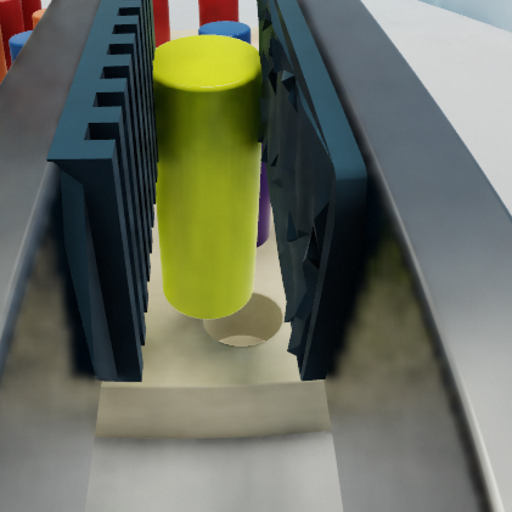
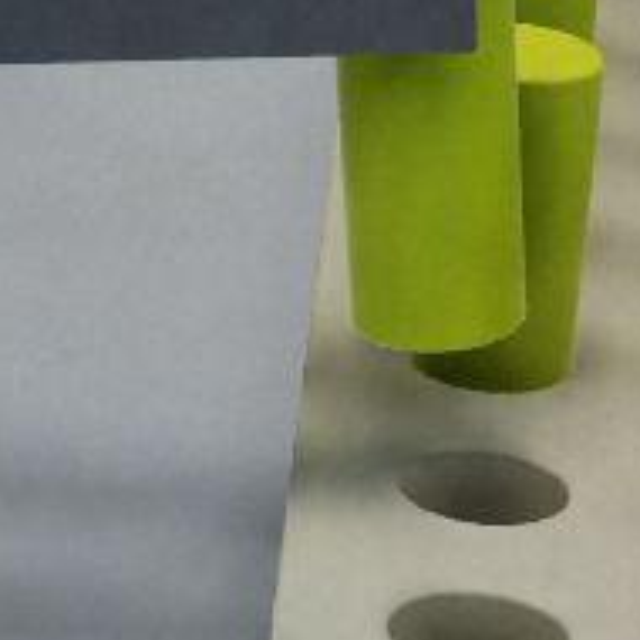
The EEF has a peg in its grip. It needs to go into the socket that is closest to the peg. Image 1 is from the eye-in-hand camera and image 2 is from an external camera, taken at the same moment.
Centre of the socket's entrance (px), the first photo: (242, 316)
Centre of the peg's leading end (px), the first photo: (208, 286)
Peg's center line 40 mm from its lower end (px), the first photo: (204, 60)
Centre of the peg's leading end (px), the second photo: (438, 319)
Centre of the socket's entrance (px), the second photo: (484, 486)
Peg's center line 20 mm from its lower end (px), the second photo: (427, 89)
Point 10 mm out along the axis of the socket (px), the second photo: (495, 375)
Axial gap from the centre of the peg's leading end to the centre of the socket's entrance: 12 mm
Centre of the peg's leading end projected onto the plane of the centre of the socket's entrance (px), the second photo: (426, 450)
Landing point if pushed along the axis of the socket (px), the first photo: (209, 337)
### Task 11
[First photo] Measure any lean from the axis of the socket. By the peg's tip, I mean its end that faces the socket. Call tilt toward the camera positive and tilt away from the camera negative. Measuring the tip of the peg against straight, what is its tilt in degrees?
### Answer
-7.4°
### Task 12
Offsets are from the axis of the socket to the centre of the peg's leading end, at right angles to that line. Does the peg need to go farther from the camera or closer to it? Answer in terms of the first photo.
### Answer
Farther from the camera, by 5 mm.
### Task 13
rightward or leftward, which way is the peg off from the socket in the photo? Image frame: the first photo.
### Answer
leftward
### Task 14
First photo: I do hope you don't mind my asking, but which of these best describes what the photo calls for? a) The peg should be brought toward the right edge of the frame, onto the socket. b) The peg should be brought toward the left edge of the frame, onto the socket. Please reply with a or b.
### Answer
a
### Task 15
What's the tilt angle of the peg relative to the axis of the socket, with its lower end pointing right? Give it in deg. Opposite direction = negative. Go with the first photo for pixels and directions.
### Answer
-0.7
